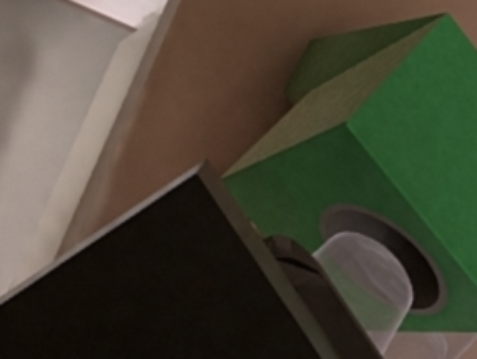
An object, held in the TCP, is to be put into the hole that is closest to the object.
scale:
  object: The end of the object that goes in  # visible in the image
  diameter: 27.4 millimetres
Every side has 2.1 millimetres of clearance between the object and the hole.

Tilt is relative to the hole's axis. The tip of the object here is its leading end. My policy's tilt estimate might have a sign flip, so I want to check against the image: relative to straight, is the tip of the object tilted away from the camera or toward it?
The tip is tilted away from the camera.
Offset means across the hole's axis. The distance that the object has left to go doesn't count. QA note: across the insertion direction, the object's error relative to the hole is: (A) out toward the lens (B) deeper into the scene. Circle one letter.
B
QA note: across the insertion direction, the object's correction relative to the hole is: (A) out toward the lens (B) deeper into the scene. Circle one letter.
A
